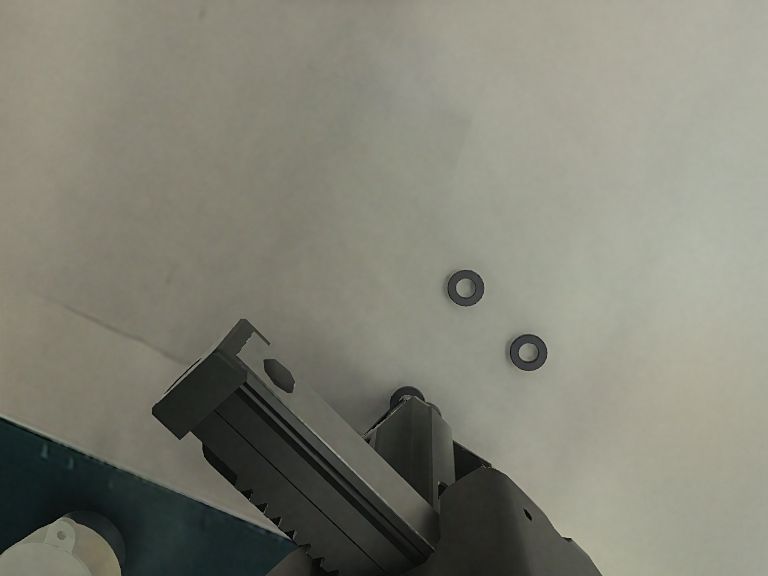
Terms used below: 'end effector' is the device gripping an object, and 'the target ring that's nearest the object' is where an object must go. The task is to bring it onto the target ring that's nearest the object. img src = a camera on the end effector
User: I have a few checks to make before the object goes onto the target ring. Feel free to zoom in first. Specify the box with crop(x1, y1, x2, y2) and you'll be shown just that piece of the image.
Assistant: crop(350, 350, 490, 490)
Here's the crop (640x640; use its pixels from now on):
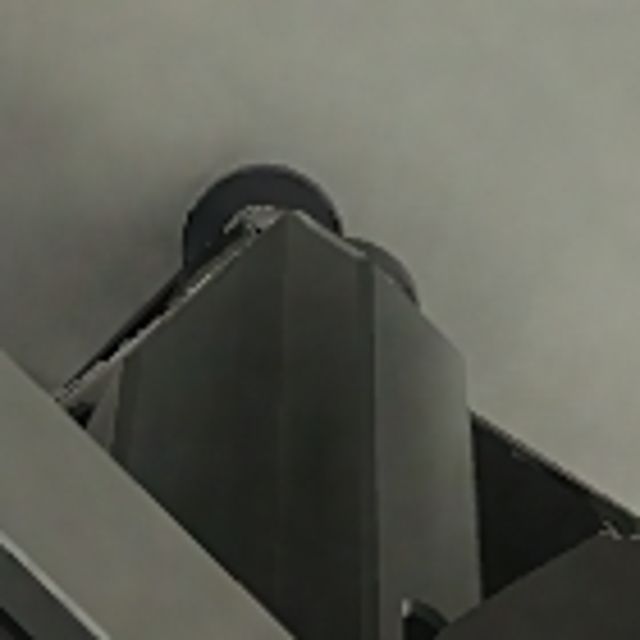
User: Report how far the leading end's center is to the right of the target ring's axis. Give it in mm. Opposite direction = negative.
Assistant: 5.1
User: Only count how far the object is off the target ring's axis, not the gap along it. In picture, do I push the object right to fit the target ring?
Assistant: No
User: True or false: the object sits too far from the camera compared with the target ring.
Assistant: True
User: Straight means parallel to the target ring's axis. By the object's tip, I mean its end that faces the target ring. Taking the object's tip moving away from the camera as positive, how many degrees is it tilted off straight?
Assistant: -11°
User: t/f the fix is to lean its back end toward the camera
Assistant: true
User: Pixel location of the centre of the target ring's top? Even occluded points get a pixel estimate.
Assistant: x=262, y=251
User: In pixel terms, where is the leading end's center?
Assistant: x=338, y=308
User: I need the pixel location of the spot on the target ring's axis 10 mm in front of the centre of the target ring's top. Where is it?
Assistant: x=244, y=299
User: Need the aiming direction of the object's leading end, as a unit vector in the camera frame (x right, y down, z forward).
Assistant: [0.07, -0.30, 0.95]
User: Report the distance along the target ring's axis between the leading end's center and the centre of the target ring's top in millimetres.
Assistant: 1.2 mm
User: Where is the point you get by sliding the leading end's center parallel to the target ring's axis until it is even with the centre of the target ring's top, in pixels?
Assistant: x=339, y=302
